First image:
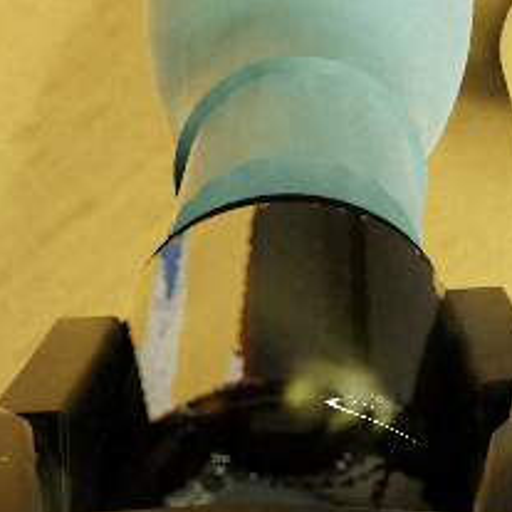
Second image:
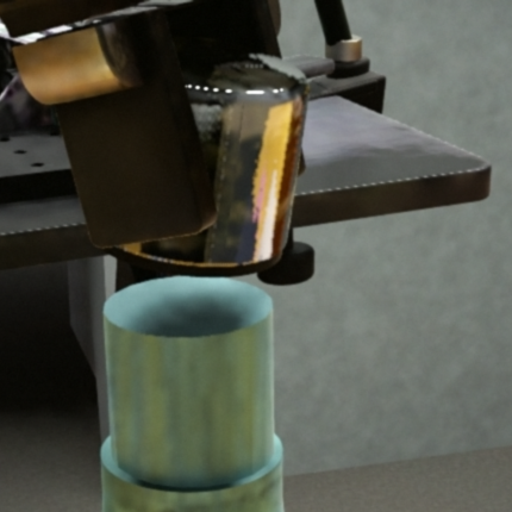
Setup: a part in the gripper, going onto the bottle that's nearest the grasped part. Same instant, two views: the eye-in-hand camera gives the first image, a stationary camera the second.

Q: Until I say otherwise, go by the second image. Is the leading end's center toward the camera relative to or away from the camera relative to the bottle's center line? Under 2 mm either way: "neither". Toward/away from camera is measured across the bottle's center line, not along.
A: neither
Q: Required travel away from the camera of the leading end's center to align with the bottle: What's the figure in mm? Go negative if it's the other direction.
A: 0
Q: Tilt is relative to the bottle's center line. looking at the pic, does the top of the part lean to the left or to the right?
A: right
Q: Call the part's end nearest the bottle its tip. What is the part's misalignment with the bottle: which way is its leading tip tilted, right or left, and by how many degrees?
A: Left, 7 degrees
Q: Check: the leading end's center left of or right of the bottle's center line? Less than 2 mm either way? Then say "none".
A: none
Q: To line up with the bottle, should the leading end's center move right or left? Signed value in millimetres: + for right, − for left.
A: 0
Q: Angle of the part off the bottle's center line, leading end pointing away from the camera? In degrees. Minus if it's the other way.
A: 3
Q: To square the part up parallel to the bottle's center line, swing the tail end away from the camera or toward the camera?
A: Away
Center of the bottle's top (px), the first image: [293, 278]
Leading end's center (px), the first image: [289, 327]
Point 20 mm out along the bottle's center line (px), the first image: [289, 363]
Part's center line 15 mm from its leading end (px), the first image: [288, 413]
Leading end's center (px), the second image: [185, 240]
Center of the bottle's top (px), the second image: [188, 304]
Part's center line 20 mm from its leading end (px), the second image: [196, 137]
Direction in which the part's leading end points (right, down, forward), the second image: [-0.12, 0.90, 0.42]
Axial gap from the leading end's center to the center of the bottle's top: 13 mm
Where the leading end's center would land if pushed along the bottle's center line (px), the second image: [186, 304]
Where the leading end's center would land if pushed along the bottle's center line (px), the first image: [292, 276]
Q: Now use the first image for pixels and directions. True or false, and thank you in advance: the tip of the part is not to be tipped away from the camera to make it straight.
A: False
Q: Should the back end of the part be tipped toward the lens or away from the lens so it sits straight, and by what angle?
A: Toward the lens, 7°
